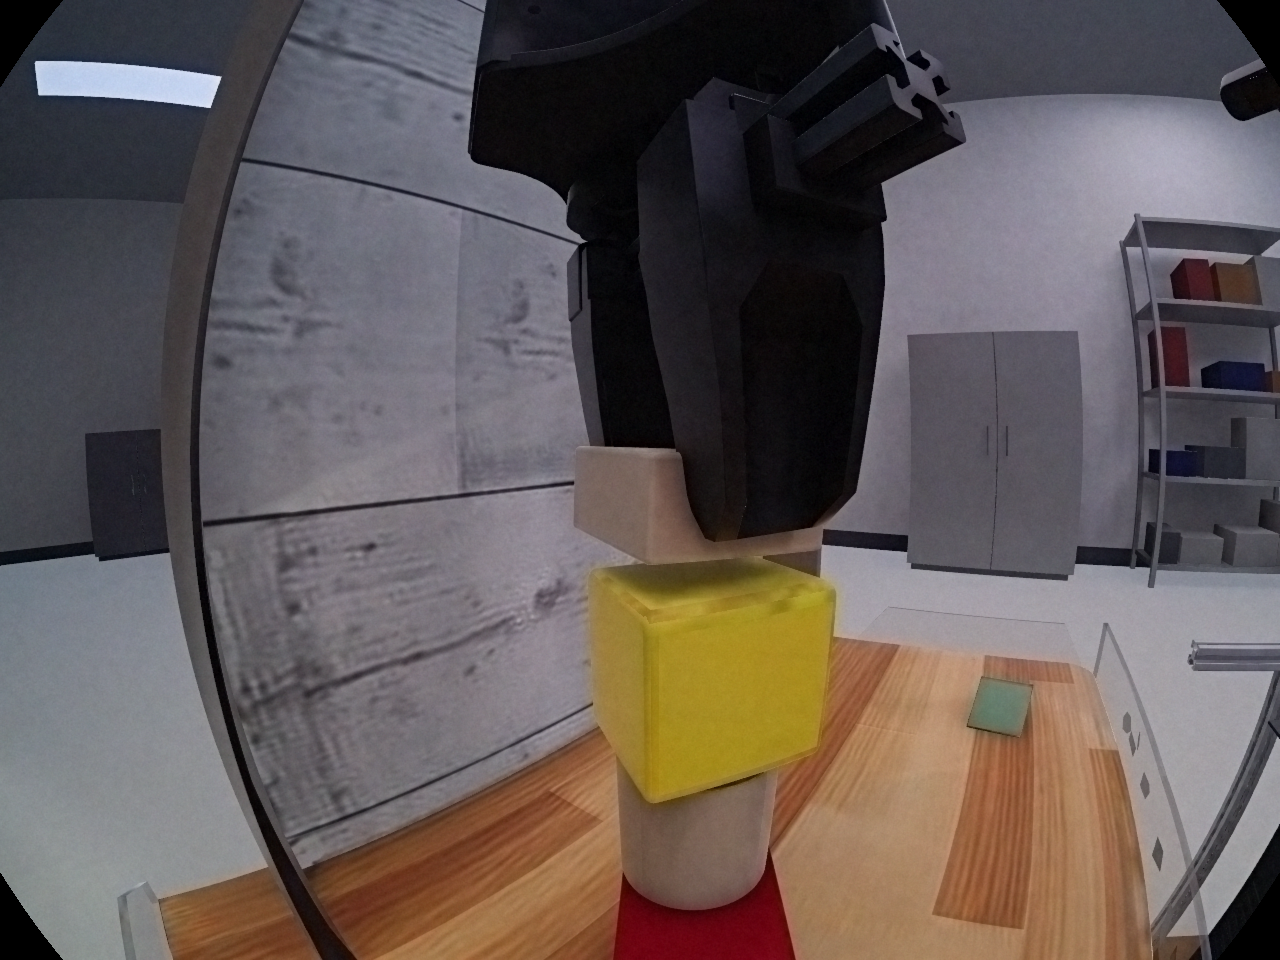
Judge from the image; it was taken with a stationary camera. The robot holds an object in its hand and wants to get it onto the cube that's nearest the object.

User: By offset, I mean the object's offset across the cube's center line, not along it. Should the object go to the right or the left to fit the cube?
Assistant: It should go to the right.
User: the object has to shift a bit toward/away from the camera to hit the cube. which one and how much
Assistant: toward, 4 mm
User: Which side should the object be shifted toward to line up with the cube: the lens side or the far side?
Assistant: the lens side
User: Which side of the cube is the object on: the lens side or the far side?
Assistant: the far side
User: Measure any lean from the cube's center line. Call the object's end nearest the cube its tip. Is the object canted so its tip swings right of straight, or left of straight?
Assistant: Left
